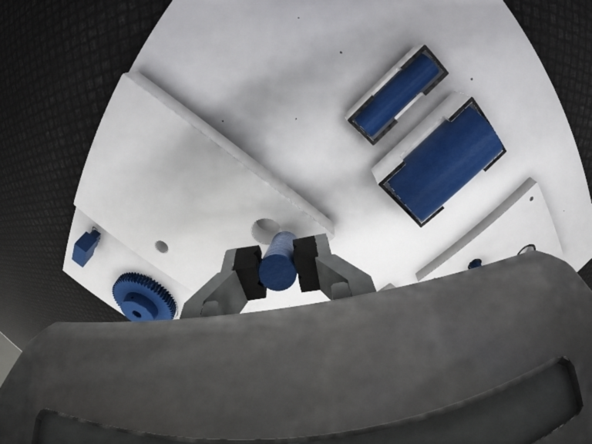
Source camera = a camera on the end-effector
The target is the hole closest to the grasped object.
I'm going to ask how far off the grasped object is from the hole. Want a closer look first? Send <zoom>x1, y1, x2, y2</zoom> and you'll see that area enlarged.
<zoom>190, 150, 380, 340</zoom>
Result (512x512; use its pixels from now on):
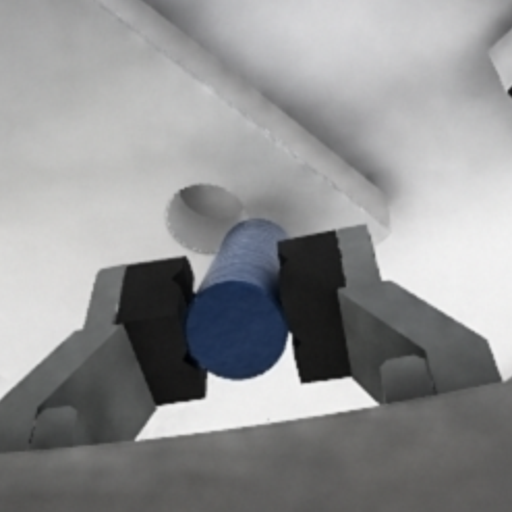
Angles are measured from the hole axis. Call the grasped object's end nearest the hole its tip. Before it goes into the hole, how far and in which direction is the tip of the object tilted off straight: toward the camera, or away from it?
23.1° away from the camera
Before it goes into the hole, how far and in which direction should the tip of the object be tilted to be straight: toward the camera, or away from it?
23.1° toward the camera
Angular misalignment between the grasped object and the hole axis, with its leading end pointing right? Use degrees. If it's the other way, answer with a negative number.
3.5
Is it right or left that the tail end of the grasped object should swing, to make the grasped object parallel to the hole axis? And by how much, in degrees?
right, 3.5°
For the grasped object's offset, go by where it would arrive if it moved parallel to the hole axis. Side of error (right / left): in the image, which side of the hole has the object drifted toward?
Right
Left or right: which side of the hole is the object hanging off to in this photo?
right
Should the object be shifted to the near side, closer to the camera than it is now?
Yes
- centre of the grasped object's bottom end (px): [257, 254]
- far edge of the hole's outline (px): [201, 253]
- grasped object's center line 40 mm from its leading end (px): [240, 313]
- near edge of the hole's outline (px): [212, 185]
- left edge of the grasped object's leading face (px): [221, 247]
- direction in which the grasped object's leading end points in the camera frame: [0.03, -0.15, 0.99]
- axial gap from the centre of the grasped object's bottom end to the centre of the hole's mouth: 7 mm
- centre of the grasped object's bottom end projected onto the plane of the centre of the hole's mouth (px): [260, 235]
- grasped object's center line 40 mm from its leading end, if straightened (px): [238, 398]
